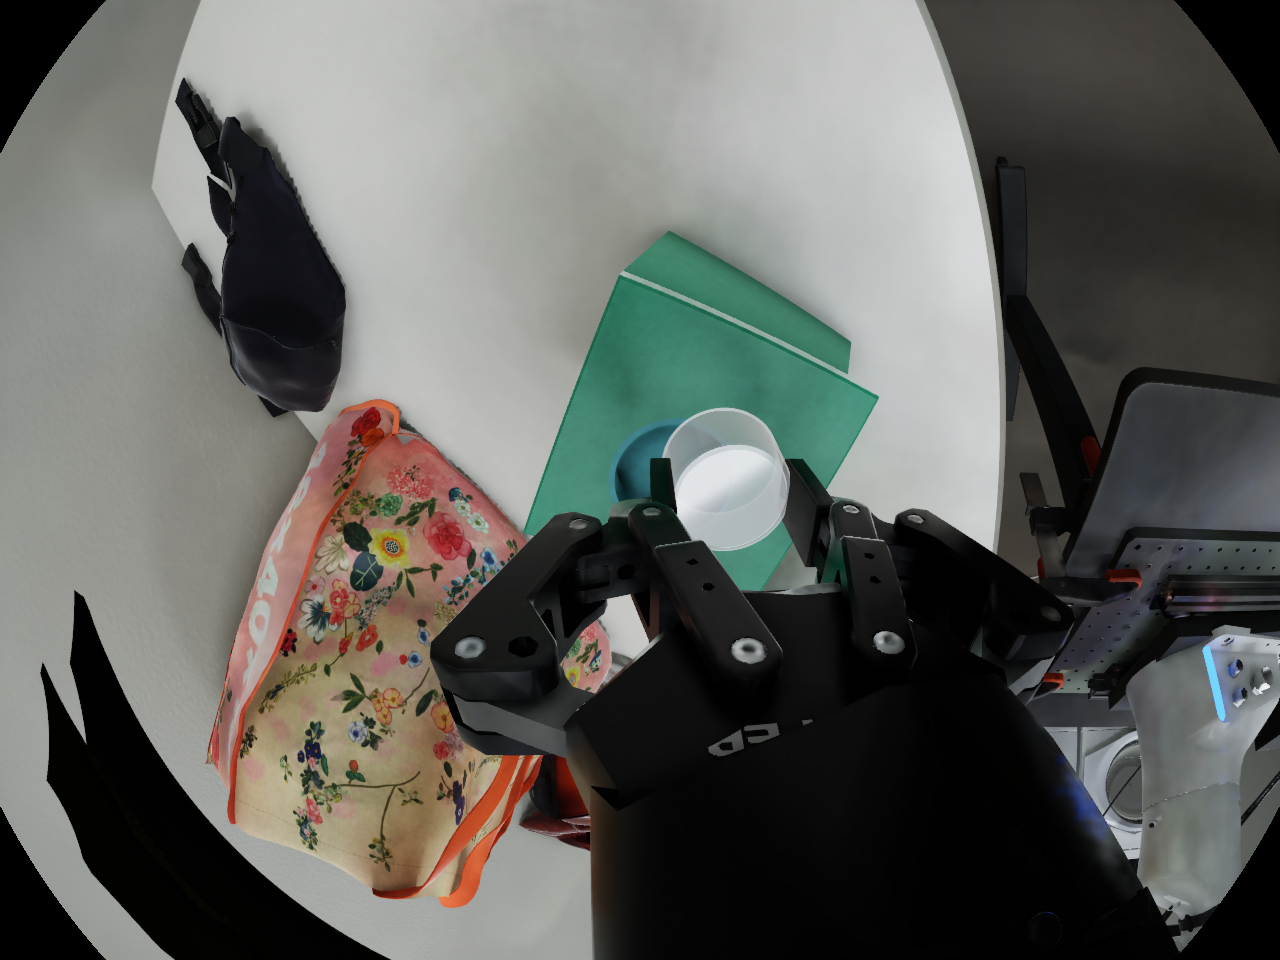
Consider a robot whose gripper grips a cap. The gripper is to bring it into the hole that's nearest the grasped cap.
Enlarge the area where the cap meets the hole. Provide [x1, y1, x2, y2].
[530, 250, 910, 630]
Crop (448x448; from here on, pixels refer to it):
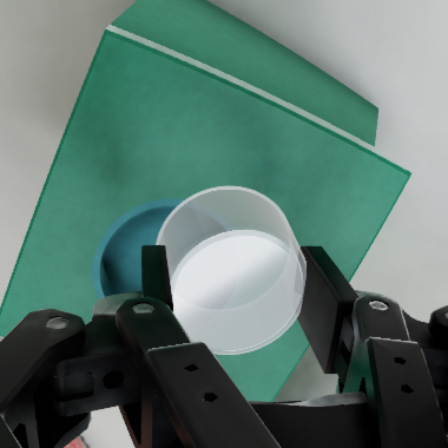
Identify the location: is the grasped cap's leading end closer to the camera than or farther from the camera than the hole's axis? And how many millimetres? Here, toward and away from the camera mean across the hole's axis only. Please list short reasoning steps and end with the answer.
Leading end at [224, 252], hole at [169, 272]
Gap along the axis ≈ 3.7 mm
Pushed straight in, it lands at [222, 247]
Its miss has a component of 13.2 px closer to the camera
Scale that way ≈ 2.71 px/mm
Offset = 13.2 / 2.71 = 4.9 mm
So: closer, 4.9 mm
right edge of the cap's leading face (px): [292, 236]
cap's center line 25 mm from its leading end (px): [236, 292]
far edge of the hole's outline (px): [184, 331]
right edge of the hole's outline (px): [239, 257]
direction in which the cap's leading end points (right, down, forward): [0.00, -0.49, 0.87]
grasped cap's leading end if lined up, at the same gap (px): [170, 277]
